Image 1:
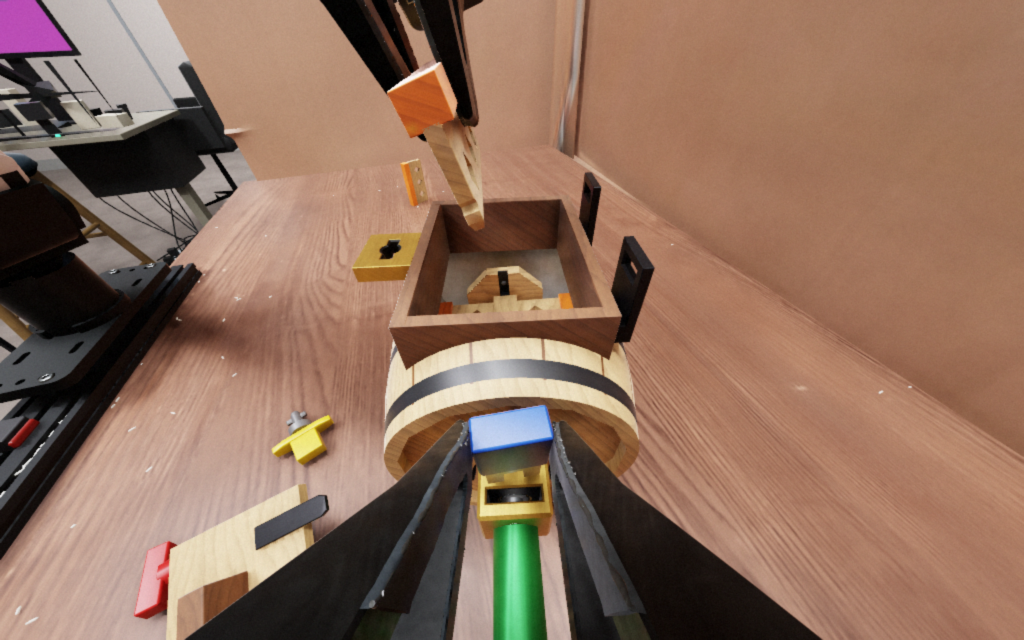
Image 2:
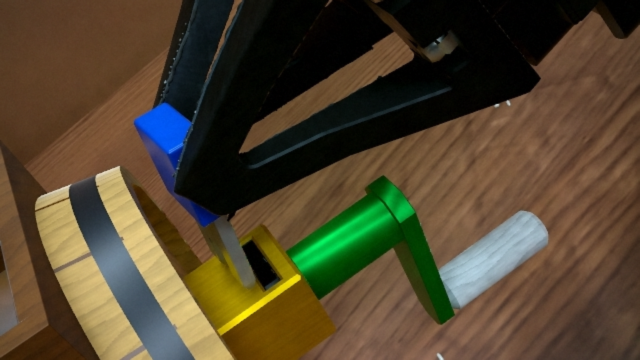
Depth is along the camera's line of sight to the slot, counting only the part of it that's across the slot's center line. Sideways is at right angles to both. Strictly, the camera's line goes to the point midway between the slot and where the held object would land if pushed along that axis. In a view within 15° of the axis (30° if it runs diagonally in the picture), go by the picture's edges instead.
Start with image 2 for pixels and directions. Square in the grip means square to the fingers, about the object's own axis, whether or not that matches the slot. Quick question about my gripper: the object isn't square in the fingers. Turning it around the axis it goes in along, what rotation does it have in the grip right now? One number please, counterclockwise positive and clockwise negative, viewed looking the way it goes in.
10°

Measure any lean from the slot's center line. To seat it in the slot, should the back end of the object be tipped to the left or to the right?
left

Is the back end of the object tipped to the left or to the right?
right

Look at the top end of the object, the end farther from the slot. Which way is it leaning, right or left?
Right

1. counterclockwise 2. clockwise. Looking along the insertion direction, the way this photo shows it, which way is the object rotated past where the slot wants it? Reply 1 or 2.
1

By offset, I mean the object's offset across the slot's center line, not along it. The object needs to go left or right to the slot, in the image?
Right
